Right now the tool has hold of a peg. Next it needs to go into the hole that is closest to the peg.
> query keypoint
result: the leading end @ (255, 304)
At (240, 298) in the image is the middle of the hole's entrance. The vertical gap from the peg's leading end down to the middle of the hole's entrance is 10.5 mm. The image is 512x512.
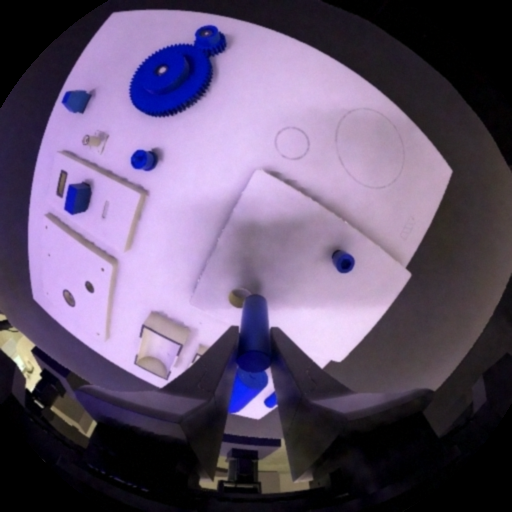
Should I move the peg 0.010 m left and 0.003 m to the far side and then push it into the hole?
Yes. It's already straight, so go ahead.
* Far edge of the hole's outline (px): (239, 308)
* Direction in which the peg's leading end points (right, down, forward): [0.01, -0.33, 0.94]
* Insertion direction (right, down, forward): [0.00, -0.33, 0.94]
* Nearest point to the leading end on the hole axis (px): (239, 306)
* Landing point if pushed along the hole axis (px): (255, 296)
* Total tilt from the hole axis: 1°
